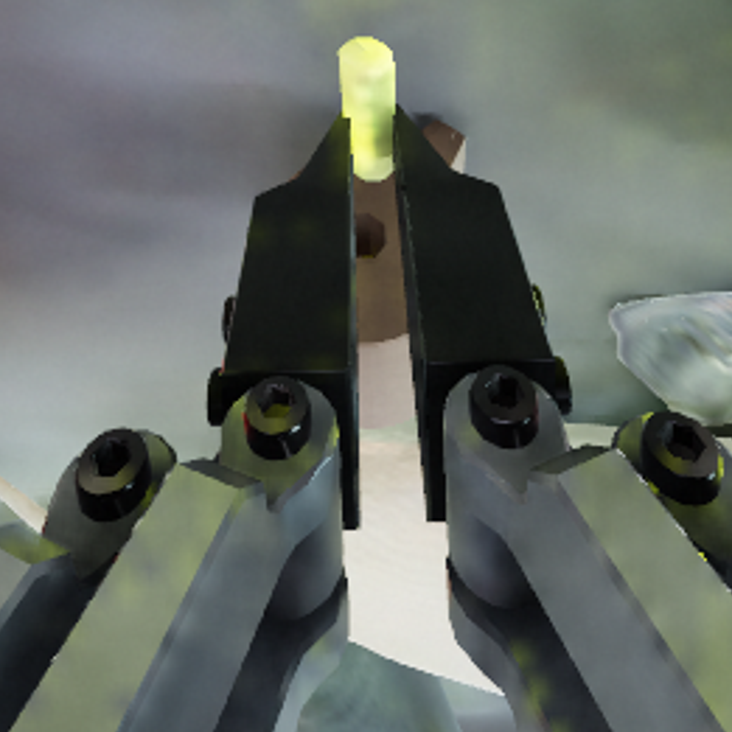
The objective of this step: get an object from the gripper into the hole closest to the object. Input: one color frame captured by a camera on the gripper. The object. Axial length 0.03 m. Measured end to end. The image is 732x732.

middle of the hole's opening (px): [361, 235]
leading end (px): [372, 166]
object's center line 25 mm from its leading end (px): [368, 70]
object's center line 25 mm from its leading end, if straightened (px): [368, 71]
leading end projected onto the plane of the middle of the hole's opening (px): [376, 246]
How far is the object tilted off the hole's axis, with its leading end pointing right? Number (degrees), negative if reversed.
0
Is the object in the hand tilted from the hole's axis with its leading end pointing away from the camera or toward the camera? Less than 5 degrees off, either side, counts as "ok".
ok
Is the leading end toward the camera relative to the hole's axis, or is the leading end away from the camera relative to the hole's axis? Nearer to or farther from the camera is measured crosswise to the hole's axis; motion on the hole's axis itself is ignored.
toward
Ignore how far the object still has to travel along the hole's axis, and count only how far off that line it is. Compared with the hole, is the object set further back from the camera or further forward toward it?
Further forward
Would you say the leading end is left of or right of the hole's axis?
right
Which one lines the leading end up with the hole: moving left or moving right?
left
